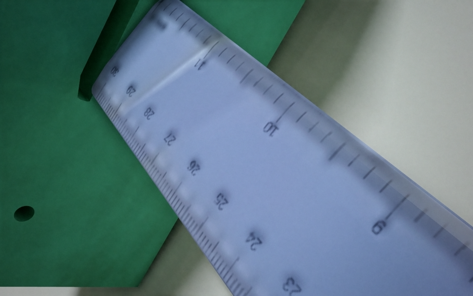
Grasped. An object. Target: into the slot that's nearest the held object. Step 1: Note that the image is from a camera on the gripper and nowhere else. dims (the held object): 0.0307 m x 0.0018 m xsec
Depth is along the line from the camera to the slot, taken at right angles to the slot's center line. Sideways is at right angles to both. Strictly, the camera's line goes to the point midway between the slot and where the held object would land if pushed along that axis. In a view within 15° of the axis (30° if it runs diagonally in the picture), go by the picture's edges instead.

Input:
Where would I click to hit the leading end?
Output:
(126, 41)

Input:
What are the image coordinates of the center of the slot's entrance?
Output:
(109, 38)

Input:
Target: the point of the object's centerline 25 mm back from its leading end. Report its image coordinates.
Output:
(170, 88)

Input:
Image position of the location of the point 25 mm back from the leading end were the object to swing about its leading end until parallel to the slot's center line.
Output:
(172, 87)

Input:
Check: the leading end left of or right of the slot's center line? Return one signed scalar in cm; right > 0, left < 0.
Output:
+0.25

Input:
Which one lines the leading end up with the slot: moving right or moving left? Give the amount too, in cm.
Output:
0.25 cm left

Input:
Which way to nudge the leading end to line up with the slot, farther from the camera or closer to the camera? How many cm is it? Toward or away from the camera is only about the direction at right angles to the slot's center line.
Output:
0.25 cm closer

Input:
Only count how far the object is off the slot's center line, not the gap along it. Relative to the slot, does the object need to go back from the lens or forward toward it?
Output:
Forward toward the lens, 2.5 mm.

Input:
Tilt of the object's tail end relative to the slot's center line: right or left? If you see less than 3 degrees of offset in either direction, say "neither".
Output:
neither

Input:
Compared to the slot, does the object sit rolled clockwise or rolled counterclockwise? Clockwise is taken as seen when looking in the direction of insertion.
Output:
clockwise
